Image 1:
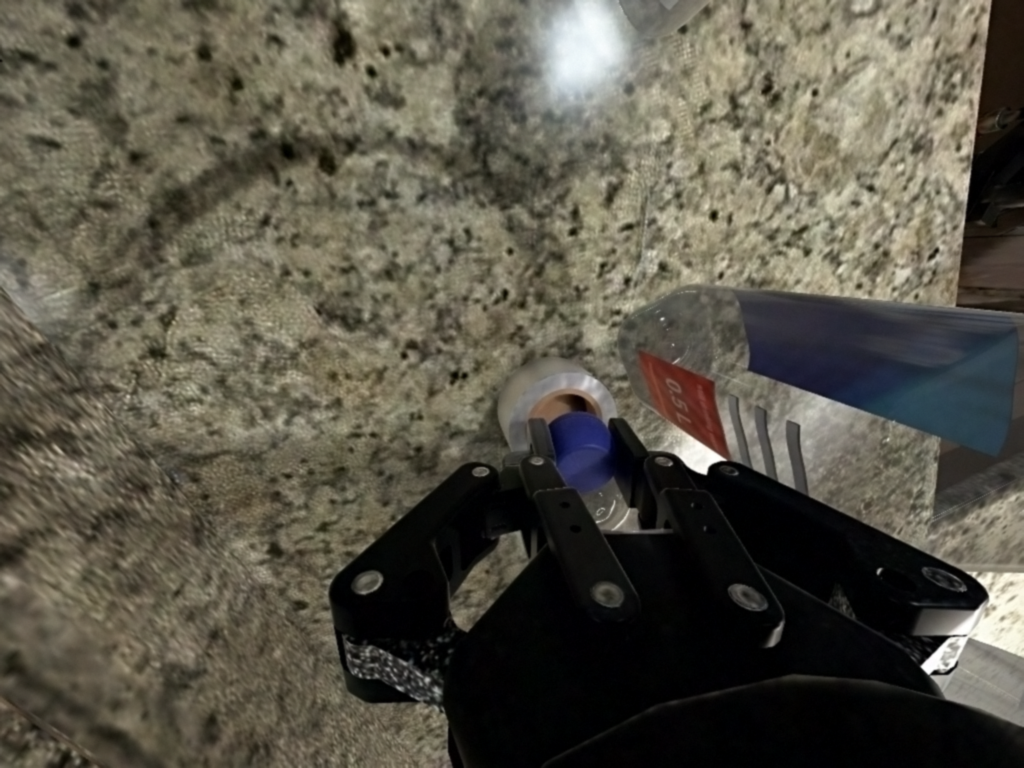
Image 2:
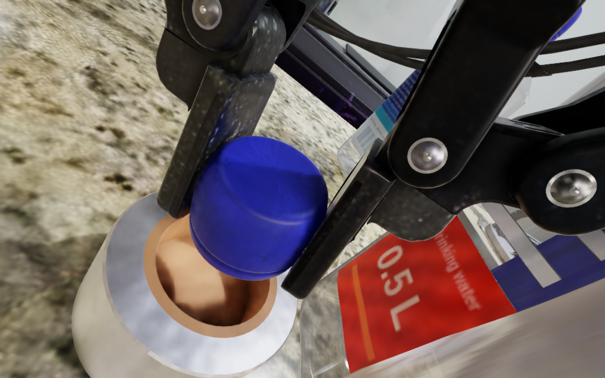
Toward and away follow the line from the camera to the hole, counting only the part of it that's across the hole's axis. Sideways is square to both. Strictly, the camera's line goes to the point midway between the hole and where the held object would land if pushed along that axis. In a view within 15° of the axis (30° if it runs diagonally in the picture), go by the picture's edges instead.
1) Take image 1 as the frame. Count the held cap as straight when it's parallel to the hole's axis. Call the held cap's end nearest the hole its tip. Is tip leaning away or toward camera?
toward
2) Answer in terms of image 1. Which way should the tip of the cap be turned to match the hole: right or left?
Left
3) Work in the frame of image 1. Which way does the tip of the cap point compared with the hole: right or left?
Right
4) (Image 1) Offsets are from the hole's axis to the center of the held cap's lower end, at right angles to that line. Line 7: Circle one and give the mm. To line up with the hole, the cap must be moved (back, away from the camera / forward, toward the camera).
Back, away from the camera, 2 mm
